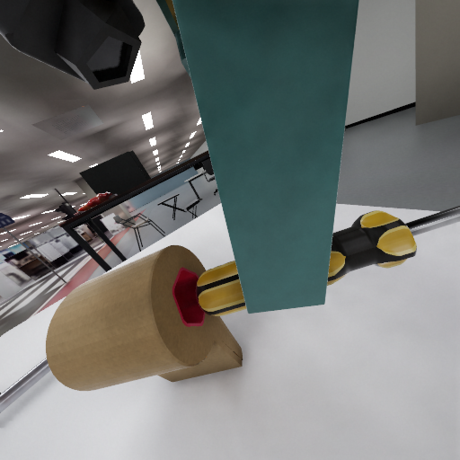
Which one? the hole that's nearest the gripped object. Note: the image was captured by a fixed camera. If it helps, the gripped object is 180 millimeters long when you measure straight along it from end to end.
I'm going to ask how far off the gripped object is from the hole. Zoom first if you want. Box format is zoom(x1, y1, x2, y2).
zoom(100, 130, 380, 410)
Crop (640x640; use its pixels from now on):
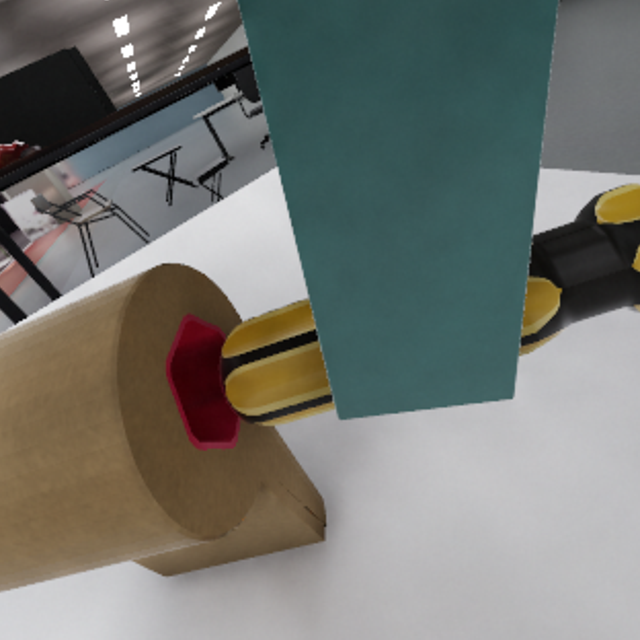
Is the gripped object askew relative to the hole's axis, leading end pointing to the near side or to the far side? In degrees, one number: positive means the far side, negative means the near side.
-1
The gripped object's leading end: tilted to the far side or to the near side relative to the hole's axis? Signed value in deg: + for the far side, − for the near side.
-1
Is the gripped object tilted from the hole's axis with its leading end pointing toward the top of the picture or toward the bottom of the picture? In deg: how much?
1 degree up
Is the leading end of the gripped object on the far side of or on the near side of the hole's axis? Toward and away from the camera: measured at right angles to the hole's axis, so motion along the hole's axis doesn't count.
far side
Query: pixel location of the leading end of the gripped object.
(229, 381)
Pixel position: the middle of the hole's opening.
(210, 379)
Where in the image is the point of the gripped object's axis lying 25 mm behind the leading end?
(347, 343)
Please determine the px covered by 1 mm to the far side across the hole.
2.7
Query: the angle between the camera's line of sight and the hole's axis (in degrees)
59
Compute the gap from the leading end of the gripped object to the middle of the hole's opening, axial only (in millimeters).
3.2
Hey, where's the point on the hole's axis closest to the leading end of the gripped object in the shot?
(224, 374)
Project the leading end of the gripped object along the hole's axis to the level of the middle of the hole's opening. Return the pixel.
(215, 386)
